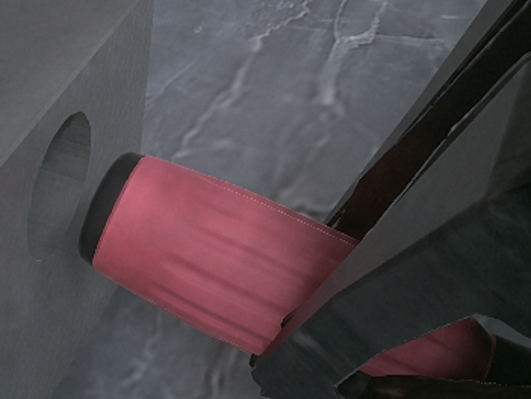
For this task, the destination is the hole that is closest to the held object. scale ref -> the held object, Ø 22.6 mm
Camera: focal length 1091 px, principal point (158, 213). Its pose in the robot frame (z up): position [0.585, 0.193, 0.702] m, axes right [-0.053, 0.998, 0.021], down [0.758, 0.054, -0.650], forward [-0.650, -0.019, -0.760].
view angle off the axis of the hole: 72°
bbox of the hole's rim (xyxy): [26, 111, 90, 260]

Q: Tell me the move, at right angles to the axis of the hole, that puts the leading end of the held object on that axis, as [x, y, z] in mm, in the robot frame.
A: [-0.1, 0.0, 0.4]

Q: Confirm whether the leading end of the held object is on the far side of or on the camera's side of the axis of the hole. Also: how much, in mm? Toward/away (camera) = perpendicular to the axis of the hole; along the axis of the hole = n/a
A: 0 mm
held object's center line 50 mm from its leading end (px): (392, 338)

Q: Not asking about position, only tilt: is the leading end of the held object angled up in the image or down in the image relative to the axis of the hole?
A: up

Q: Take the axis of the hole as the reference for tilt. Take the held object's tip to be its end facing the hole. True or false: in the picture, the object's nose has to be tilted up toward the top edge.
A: False
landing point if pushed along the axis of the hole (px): (60, 189)

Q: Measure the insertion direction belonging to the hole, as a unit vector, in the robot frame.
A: [-0.30, -0.95, 0.00]

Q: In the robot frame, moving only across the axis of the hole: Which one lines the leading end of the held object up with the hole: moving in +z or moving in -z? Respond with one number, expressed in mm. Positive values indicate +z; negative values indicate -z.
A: 0
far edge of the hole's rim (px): (81, 193)
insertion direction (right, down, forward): [-0.94, -0.28, 0.21]

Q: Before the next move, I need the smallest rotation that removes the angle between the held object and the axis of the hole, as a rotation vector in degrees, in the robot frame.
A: [11, -4, 1]
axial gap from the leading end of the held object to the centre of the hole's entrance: 6 mm
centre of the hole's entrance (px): (60, 186)
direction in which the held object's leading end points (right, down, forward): [-0.90, -0.42, 0.07]

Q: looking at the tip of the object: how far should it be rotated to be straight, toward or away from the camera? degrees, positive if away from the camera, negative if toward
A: +8°

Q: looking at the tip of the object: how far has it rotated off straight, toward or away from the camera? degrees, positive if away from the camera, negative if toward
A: -8°
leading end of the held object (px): (95, 199)
